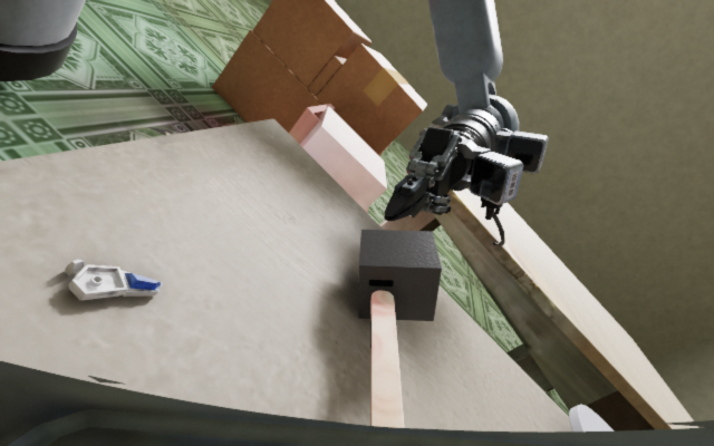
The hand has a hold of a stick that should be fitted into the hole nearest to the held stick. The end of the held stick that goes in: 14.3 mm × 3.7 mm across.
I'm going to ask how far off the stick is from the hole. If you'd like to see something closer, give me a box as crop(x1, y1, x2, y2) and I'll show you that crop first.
crop(340, 240, 460, 360)
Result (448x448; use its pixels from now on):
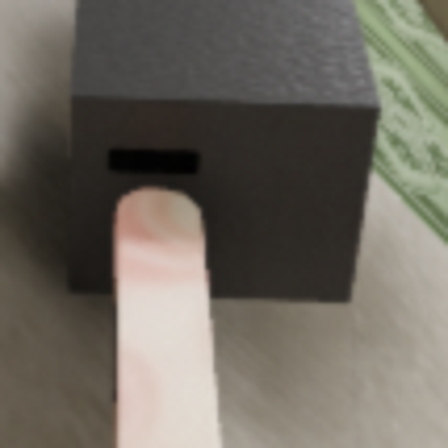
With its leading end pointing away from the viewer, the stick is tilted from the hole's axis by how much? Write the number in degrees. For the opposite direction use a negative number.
2
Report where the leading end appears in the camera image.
(157, 196)
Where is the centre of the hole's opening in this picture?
(153, 161)
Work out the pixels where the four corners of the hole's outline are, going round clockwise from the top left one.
(108, 148), (200, 151), (198, 174), (107, 171)
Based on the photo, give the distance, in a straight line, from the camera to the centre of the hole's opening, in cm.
24.6 cm
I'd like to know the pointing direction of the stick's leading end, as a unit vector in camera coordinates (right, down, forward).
[0.04, -0.47, 0.88]
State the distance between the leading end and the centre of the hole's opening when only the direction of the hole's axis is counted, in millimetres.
7
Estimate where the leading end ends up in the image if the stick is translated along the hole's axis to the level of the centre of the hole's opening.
(157, 169)
